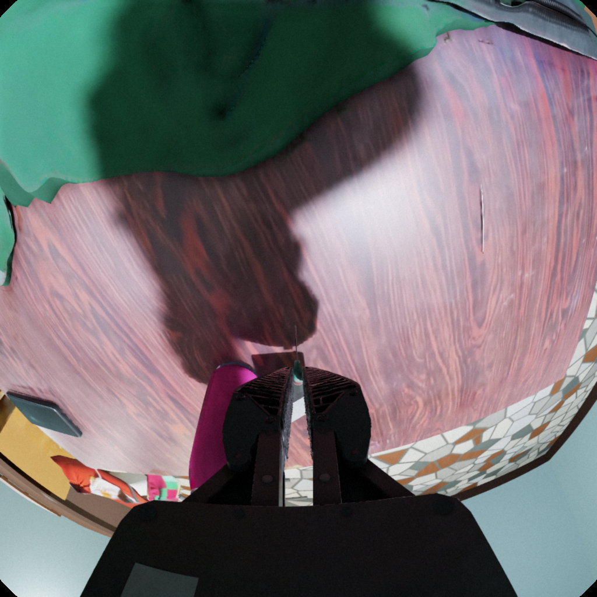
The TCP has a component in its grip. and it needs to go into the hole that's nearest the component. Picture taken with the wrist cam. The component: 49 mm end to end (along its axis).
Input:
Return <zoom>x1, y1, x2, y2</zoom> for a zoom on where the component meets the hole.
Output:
<zoom>240, 320, 340, 420</zoom>
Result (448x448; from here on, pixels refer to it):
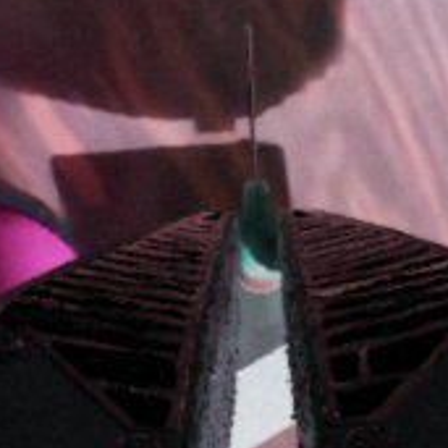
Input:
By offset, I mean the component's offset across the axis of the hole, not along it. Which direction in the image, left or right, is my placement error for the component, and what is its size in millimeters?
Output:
Right, 1.0 mm
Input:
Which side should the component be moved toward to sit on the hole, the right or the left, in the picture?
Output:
left
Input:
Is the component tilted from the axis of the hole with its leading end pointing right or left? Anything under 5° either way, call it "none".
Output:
none
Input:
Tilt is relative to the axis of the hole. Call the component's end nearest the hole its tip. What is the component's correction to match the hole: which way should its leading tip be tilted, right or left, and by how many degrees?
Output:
Right, 2 degrees
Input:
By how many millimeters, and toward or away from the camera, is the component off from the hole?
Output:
2.8 mm away from the camera.
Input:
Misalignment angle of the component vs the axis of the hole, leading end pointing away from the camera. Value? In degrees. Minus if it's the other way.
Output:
-12
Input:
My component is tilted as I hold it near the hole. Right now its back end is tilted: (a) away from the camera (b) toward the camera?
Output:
a
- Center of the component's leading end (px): (261, 275)
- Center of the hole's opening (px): (258, 301)
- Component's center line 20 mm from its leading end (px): (255, 185)
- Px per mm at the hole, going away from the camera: 6.0
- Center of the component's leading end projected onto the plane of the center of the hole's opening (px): (262, 283)
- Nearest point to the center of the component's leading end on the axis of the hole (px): (257, 292)
